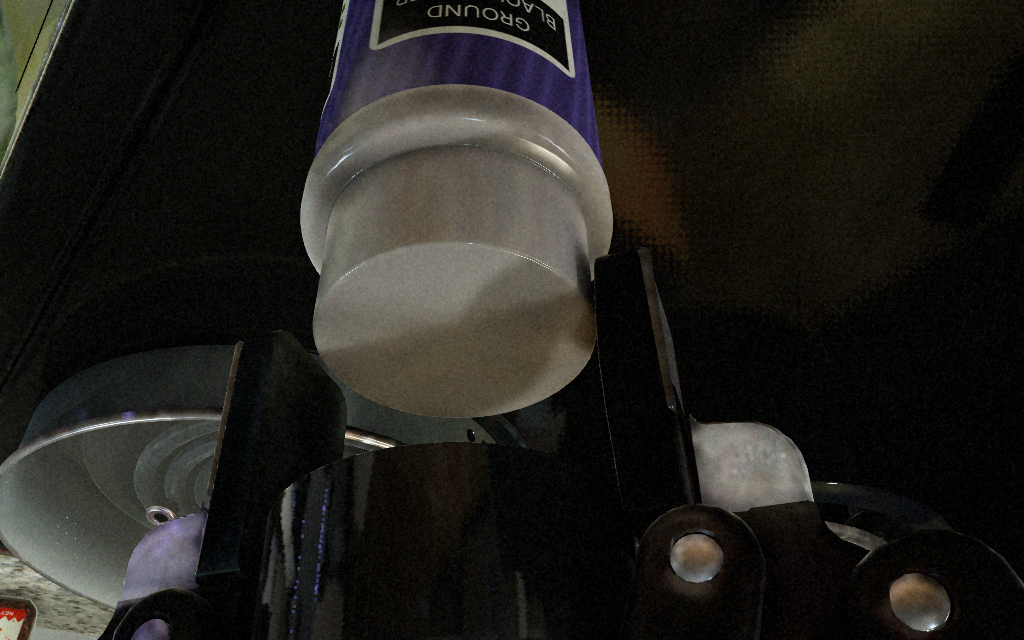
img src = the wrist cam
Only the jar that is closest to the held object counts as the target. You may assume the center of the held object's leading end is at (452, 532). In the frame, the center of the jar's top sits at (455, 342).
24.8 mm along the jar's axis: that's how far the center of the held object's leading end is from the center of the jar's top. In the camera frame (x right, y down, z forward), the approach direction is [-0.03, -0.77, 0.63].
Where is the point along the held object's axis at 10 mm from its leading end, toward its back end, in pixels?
(452, 612)
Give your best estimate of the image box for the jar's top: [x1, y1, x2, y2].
[313, 244, 597, 418]
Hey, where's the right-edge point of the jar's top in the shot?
(596, 345)
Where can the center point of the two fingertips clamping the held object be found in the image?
(455, 323)
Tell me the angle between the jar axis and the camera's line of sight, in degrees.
52
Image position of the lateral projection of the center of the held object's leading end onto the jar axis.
(452, 507)
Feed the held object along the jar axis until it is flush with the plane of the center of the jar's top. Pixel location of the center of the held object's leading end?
(455, 371)
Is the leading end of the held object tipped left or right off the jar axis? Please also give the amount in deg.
1° left
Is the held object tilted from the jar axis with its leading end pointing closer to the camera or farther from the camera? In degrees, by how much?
1° closer
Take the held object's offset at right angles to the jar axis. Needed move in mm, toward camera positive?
7 mm
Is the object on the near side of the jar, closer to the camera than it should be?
No
